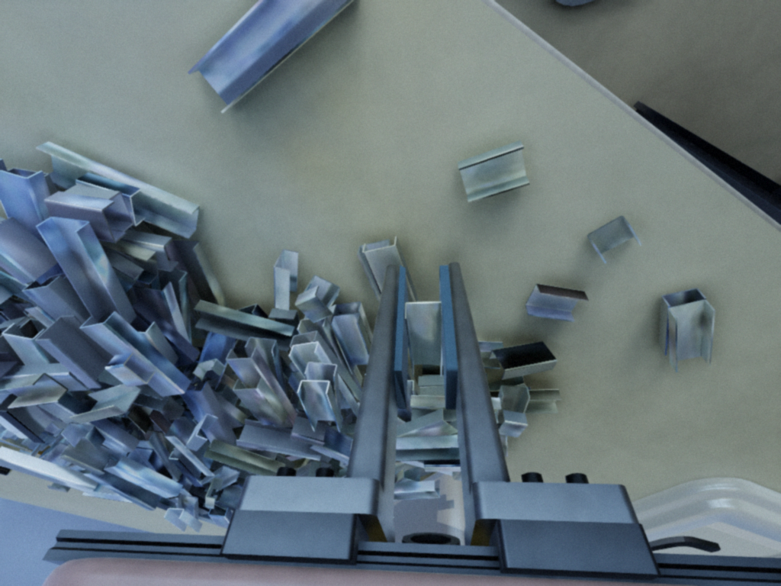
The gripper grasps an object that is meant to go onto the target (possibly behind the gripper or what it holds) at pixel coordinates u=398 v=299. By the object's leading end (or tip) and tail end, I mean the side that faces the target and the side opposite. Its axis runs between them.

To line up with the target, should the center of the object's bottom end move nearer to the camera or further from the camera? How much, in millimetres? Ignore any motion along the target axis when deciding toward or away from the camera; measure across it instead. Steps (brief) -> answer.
Leading end at (425, 337), target at (398, 299)
Gap along the axis ≈ 11.0 mm
Pushed straight on, it lands at (425, 316)
Its miss has a component of 15.9 px further from the camera
Scale that way ≈ 1.82 px/mm
Offset = 15.9 / 1.82 = 8.7 mm
Answer: nearer, 8.7 mm

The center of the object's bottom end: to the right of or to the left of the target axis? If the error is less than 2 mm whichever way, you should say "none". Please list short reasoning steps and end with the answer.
Leading end at (425, 337), target at (398, 299)
Gap along the axis ≈ 11.0 mm
Pushed straight on, it lands at (425, 316)
Its miss has a component of 28.6 px to the right
Scale that way ≈ 2.5 px/mm
Offset = 28.6 / 2.5 = 11.4 mm
Answer: right

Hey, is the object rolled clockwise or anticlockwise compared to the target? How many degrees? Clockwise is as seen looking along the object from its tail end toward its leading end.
clockwise, 12°

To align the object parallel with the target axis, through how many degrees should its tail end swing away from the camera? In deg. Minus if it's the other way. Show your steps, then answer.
If it were straight, the object would be seen about 48° from end-on
It's seen about 63° from end-on
Its tail end leans 63 - 48 = 15° further from the camera, so its leading end points nearer to the camera
Answer: -15

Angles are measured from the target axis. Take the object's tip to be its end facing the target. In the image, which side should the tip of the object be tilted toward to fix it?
Right
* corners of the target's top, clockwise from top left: (361, 252), (395, 245), (428, 338), (399, 342)
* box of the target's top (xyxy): [361, 245, 428, 342]
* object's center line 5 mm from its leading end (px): (425, 348)
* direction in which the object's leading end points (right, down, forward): [0.03, -0.83, 0.56]
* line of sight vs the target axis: 42°
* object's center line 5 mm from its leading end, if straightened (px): (425, 347)
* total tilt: 15°
